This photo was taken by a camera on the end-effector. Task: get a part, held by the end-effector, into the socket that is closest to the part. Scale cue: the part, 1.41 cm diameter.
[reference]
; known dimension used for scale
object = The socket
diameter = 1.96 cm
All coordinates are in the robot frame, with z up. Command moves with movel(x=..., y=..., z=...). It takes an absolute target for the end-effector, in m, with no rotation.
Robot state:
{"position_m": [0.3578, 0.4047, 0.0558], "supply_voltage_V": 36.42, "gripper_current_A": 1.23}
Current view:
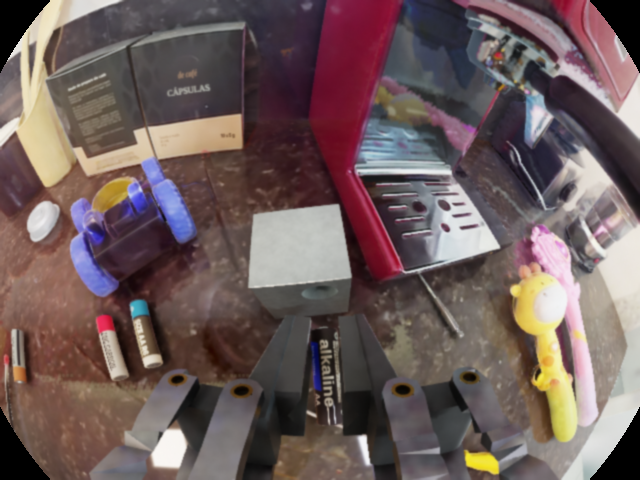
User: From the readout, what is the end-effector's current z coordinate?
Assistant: 0.0558 m
